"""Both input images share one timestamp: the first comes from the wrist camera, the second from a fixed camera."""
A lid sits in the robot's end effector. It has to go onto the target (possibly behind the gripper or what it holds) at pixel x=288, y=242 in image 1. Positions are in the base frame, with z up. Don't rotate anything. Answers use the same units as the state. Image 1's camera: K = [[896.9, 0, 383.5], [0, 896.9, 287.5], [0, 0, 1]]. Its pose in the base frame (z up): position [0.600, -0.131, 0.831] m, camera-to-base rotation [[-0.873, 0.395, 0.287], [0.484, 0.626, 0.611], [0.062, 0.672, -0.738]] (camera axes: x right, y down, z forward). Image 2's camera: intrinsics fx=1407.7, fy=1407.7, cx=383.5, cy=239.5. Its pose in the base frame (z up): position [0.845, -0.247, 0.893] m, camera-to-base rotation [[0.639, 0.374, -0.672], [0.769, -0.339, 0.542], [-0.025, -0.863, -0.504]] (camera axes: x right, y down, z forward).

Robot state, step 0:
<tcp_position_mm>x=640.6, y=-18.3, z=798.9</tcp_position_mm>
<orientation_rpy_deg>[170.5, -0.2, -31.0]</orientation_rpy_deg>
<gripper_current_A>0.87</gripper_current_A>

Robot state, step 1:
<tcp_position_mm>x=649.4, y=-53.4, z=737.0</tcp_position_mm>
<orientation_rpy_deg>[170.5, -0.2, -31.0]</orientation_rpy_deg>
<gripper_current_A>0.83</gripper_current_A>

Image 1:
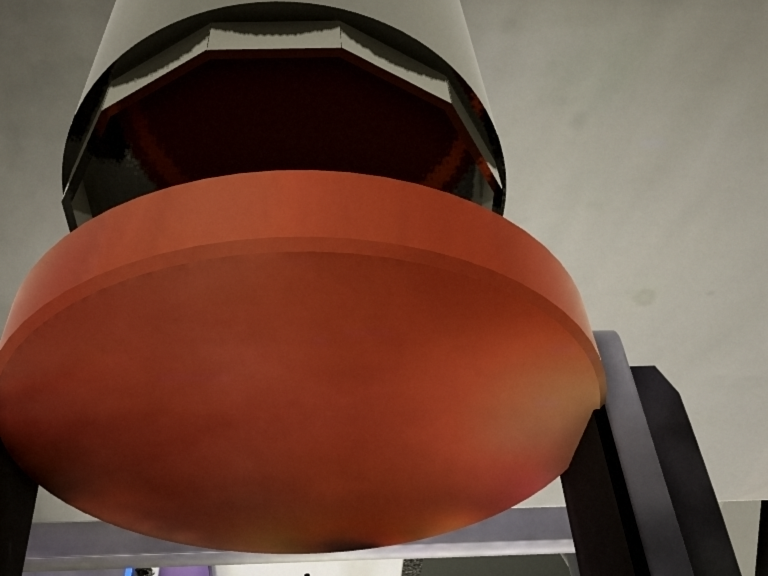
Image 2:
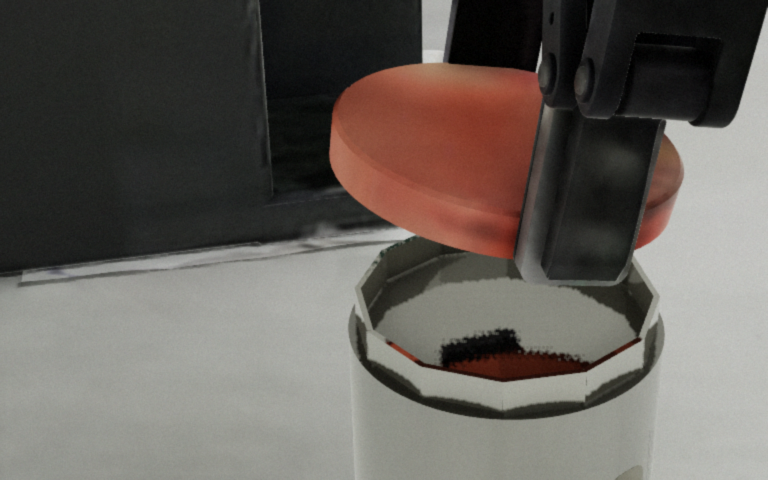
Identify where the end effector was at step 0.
x=640.6, y=-18.3, z=798.9
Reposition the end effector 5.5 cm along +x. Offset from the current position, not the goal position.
x=55.0, y=0.0, z=0.0
